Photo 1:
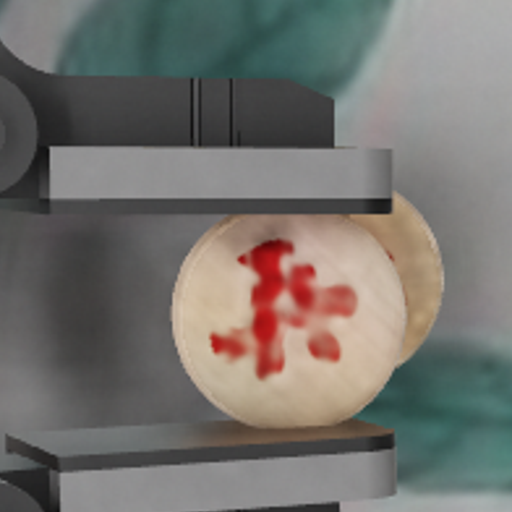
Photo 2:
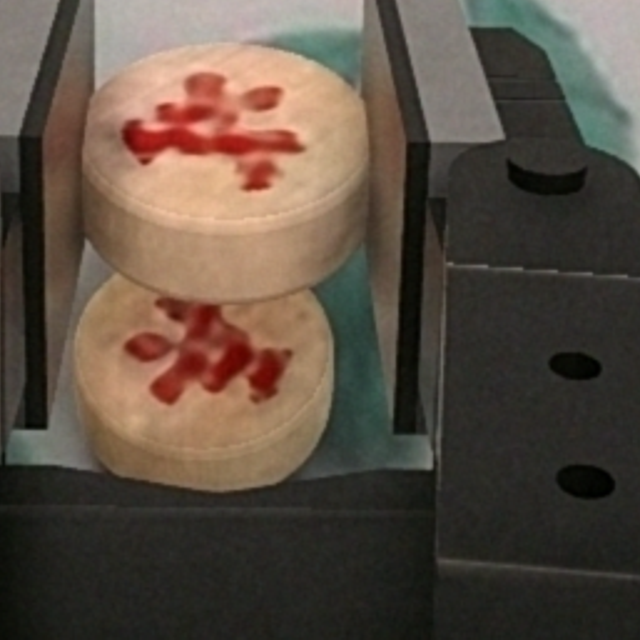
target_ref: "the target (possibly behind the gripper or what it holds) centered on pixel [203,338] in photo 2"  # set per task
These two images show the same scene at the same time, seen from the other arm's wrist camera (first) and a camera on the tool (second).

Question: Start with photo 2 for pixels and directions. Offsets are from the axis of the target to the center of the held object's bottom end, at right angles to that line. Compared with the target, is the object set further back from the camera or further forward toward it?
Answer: Further forward

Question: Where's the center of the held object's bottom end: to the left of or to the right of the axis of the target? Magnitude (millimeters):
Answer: 2 mm right

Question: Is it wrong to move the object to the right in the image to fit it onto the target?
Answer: Yes

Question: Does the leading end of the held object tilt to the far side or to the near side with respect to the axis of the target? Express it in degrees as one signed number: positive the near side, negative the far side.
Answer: 9

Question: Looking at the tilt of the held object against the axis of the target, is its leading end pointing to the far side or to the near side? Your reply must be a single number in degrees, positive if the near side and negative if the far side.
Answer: 9

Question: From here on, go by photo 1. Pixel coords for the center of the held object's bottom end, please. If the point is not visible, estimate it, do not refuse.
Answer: (283, 313)

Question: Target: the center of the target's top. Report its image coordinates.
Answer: (338, 282)

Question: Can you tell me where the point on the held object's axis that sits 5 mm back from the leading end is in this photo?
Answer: (289, 316)

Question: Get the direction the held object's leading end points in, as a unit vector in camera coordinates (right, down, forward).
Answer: [-0.19, -0.17, 0.97]

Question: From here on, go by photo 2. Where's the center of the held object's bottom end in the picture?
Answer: (225, 212)

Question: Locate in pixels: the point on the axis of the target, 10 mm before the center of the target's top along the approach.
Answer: (202, 269)

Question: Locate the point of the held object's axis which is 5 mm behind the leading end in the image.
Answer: (226, 165)

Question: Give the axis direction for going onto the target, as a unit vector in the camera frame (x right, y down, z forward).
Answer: [-0.01, 0.77, 0.64]

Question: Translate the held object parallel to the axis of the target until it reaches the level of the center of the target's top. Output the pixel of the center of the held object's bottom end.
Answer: (225, 387)

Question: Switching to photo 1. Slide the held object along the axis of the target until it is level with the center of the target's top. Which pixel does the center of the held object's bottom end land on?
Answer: (291, 300)
